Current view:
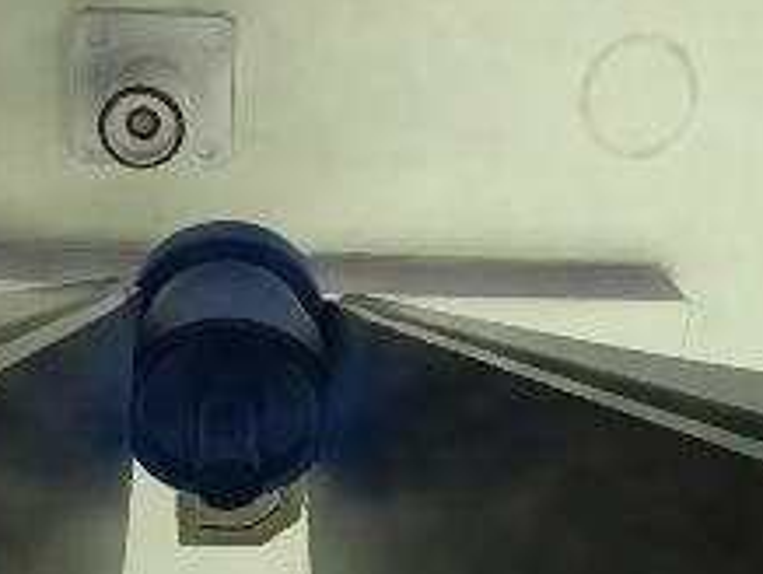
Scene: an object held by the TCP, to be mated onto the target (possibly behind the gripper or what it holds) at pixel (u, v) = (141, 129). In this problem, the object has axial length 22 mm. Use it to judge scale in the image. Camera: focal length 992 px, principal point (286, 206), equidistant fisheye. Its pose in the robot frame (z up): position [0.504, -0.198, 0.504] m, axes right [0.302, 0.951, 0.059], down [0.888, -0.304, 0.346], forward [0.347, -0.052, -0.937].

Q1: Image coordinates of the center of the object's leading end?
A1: (225, 308)
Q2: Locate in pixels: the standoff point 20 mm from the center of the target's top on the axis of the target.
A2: (120, 200)
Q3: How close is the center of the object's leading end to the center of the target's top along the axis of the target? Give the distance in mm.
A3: 24.2 mm
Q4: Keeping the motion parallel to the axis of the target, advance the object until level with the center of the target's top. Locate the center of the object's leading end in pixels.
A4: (225, 199)
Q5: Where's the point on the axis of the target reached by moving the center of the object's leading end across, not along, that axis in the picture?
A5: (114, 220)
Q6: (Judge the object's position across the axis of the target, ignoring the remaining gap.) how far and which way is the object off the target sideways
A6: 9.0 mm right
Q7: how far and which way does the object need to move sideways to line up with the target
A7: 9.0 mm left
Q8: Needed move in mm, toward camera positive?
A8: 6.0 mm
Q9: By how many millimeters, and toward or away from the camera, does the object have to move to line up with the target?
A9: 6.0 mm toward the camera.
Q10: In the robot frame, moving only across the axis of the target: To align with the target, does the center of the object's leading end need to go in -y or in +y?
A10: -y
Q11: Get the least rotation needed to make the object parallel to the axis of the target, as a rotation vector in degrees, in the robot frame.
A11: [0, 0, 0]
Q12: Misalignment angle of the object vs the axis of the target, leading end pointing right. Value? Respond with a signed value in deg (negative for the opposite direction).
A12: -0.3
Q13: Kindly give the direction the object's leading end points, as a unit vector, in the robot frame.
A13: [0.00, 0.00, -1.00]
